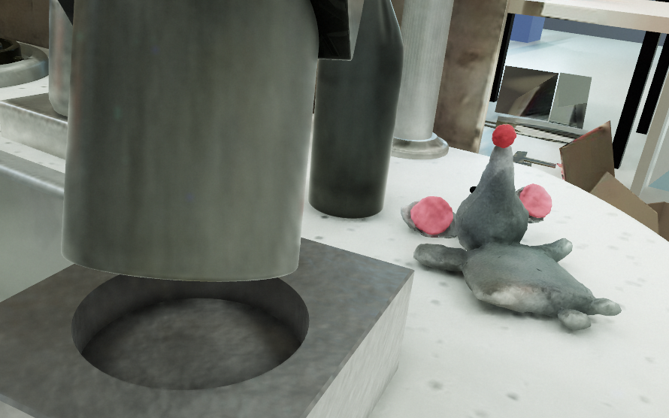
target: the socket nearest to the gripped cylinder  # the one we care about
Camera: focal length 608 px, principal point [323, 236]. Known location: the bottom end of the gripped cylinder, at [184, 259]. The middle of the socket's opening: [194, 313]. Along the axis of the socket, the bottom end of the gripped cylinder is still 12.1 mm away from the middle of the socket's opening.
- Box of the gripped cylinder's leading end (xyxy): [60, 242, 297, 282]
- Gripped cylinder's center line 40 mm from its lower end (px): [199, 44]
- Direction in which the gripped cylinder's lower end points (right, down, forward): [-0.09, 0.99, 0.10]
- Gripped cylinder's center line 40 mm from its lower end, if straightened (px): [180, 42]
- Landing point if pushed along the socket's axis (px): [185, 313]
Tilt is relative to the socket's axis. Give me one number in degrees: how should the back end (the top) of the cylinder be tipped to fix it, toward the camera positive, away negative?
+19.3°
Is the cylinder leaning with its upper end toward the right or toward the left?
Its upper end is leaning toward the right.
